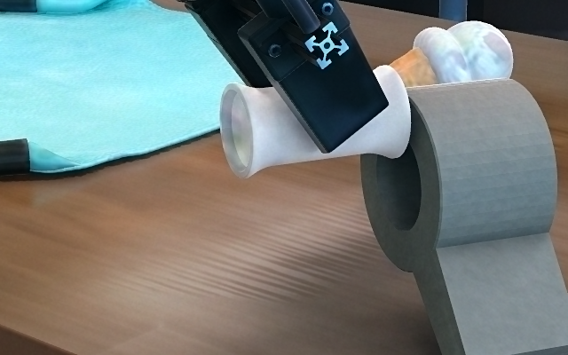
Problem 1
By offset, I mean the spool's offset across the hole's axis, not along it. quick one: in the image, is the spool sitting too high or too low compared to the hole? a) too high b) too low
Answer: a
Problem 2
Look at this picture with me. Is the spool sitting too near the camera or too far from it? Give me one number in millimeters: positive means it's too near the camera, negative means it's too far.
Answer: +3.7 mm
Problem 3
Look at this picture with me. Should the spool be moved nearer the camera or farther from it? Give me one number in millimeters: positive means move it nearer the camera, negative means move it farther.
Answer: -3.7 mm
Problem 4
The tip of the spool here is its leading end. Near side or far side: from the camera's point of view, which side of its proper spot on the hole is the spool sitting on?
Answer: Near side
